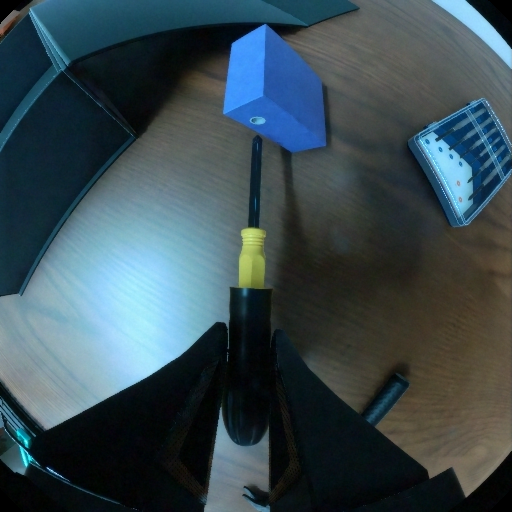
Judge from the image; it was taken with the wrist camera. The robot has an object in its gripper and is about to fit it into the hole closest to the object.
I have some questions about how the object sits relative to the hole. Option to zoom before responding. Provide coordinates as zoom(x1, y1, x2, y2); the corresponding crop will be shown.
zoom(190, 60, 310, 180)
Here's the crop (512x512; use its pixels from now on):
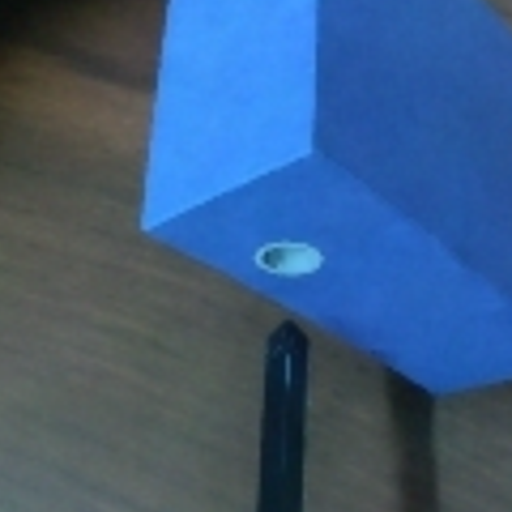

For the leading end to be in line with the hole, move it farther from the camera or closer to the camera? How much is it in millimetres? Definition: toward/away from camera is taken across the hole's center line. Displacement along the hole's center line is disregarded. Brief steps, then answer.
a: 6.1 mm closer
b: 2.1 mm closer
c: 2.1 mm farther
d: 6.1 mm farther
Leading end at (288, 322), hole at (288, 259)
Gap along the axis ≈ 4.9 mm
Pushed straight in, it lands at (290, 285)
Its miss has a component of 26.1 px farther from the camera
Scale that way ≈ 4.27 px/mm
Offset = 26.1 / 4.27 = 6.1 mm
Final answer: a

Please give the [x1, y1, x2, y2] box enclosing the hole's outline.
[261, 245, 316, 272]

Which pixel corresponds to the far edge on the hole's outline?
(288, 272)

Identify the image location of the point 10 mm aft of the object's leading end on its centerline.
(285, 395)

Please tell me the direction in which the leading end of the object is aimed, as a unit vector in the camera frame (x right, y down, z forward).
[0.04, -0.99, 0.10]

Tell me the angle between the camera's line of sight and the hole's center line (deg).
59

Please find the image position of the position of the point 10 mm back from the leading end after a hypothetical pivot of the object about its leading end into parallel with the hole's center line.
(285, 401)
